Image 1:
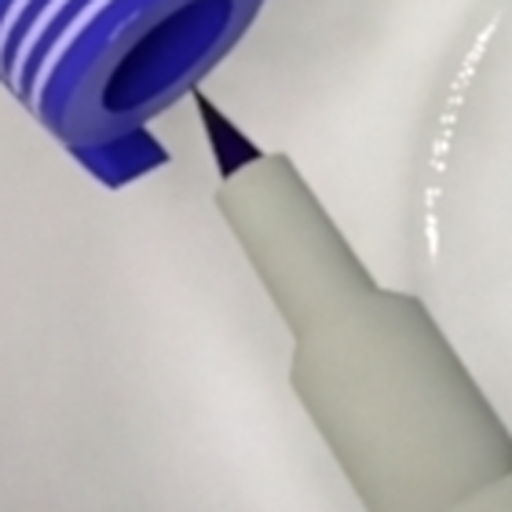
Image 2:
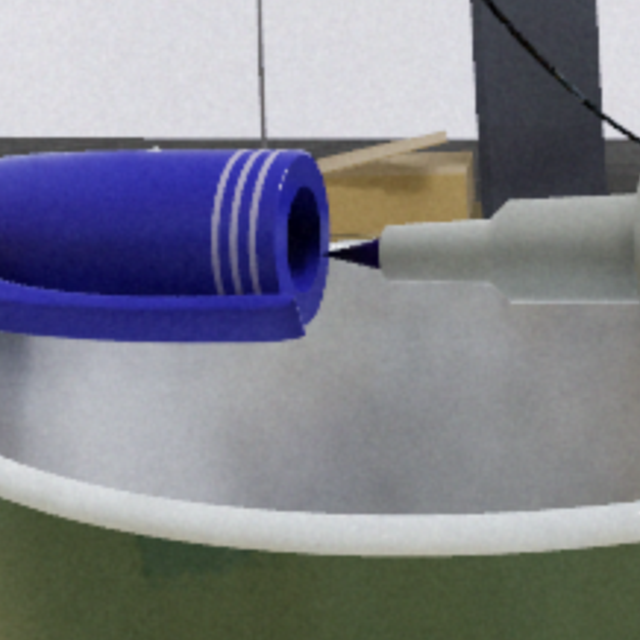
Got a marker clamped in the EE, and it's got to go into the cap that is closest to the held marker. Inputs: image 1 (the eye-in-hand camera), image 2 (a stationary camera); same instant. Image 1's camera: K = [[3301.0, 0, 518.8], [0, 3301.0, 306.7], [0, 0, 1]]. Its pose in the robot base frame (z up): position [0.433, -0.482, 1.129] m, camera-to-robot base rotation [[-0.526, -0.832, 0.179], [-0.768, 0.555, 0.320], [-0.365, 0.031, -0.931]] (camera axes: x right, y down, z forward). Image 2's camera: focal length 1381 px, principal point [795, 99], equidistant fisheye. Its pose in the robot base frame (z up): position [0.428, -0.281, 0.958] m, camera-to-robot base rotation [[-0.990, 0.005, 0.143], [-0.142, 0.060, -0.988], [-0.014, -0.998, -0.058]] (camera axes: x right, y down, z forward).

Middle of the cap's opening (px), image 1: [167, 52]
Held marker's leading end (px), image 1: [187, 79]
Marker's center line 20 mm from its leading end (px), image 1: [347, 328]
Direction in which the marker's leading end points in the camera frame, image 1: [-0.54, -0.81, 0.22]
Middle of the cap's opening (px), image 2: [304, 239]
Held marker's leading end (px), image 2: [318, 254]
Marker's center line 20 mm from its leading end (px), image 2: [503, 251]
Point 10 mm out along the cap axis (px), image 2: [397, 242]
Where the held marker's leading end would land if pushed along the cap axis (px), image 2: [302, 253]
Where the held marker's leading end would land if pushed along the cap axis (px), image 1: [170, 60]

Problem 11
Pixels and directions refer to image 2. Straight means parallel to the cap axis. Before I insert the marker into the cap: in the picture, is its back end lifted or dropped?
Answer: Lifted

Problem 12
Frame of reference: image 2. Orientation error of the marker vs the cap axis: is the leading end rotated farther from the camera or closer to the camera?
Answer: Farther

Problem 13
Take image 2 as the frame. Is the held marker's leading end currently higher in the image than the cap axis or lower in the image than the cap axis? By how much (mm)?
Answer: 1 mm lower

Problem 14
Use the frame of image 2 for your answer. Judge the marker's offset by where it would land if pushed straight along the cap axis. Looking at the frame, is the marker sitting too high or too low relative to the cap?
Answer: Too low
